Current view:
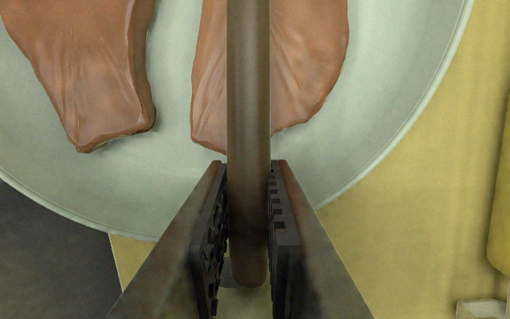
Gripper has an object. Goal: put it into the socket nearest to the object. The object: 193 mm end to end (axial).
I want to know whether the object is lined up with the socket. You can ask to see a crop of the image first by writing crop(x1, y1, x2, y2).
crop(160, 119, 360, 319)
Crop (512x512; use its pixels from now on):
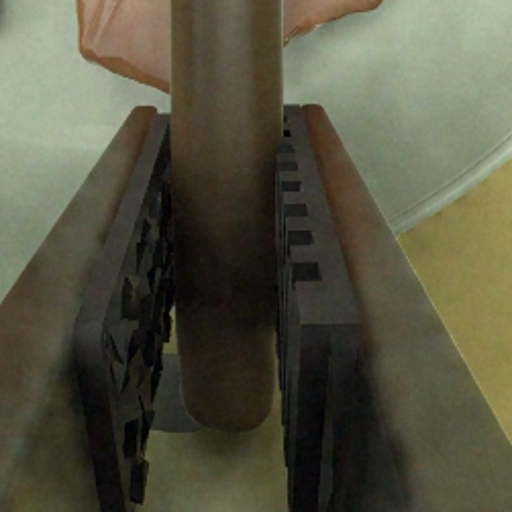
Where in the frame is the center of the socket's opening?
[173, 389]
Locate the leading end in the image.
[228, 411]
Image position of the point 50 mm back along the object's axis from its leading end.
[226, 62]
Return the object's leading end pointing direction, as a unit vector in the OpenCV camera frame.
[0.00, 0.96, 0.26]
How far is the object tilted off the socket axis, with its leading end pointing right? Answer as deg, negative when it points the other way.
1
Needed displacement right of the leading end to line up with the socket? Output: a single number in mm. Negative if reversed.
-8.0
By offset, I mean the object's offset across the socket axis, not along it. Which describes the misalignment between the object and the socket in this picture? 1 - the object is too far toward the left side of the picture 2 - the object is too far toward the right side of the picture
2
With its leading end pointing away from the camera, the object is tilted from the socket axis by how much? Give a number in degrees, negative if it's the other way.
4
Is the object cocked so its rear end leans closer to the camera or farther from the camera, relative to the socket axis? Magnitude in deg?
Closer, 4 deg
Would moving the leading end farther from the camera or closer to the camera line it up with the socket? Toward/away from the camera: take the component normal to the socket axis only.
Farther
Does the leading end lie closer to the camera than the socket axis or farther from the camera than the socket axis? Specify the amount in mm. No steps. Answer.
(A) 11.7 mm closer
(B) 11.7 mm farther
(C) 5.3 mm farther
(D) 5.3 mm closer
D
